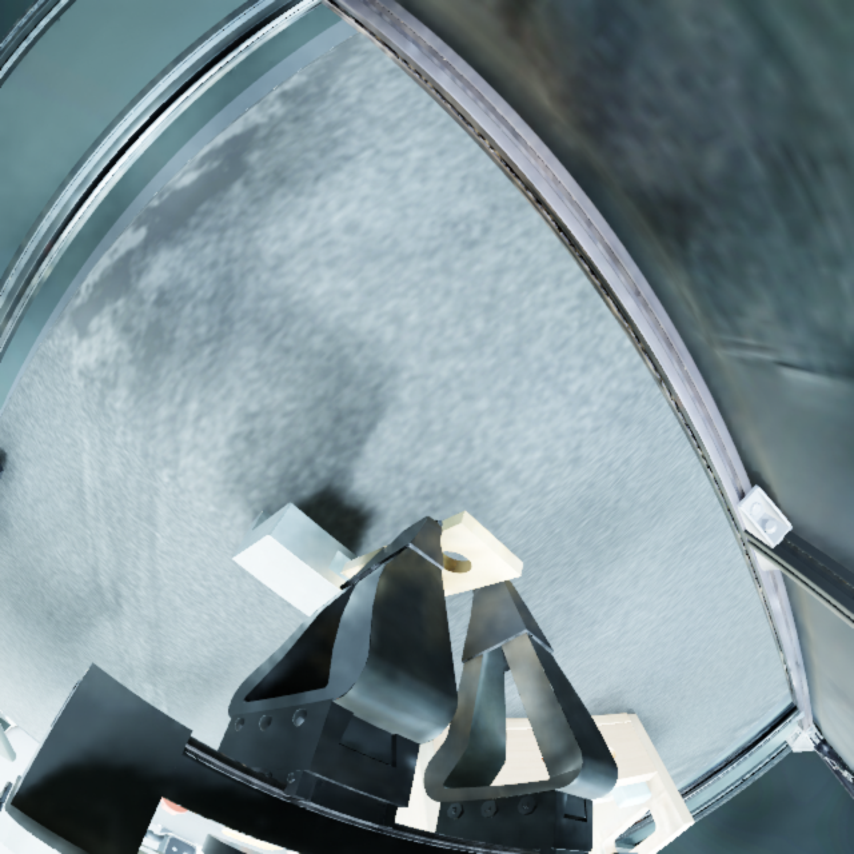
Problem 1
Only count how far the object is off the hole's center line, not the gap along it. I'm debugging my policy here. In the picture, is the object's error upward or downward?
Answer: Downward
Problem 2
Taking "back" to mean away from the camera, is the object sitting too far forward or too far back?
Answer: too far back
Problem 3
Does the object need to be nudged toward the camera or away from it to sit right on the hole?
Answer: Toward it
